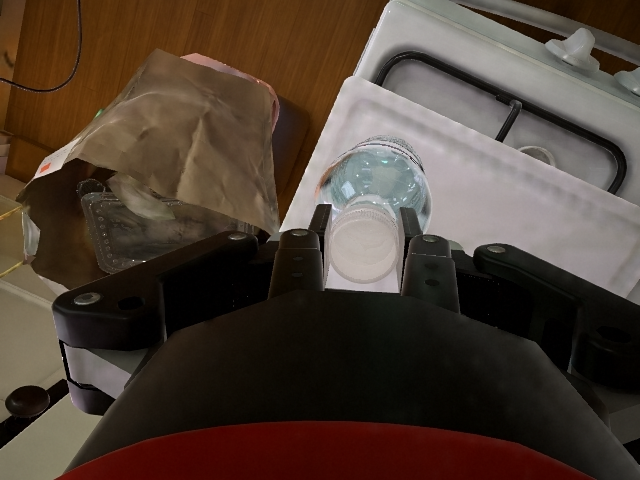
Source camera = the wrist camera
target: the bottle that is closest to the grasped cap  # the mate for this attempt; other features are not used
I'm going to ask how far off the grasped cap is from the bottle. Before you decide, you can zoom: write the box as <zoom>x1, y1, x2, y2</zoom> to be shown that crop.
<zoom>310, 190, 420, 300</zoom>
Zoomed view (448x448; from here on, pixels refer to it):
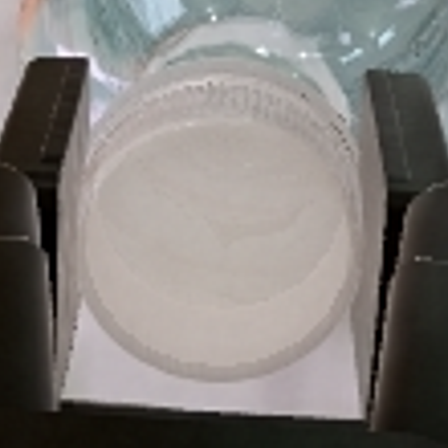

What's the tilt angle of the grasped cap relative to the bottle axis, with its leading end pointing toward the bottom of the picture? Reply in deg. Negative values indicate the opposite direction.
-6

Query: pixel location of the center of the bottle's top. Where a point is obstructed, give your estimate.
(229, 157)

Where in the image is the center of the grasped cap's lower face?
(219, 196)

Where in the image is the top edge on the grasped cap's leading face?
(223, 56)

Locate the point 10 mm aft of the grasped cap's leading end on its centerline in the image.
(217, 235)

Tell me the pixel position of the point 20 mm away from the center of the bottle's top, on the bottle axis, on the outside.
(215, 205)

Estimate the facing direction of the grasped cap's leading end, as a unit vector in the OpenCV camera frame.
[0.11, -0.36, 0.93]

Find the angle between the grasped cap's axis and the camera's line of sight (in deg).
21

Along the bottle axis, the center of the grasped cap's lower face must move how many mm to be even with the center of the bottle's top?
Can't tell exactly when looking along the axis: probably 0 to 20 mm. A side view would help.

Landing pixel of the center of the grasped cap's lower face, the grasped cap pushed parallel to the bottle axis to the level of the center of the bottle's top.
(230, 157)

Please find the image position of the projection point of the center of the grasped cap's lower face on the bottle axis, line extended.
(217, 195)

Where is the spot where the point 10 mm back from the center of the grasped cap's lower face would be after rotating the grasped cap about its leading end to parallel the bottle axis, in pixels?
(212, 223)
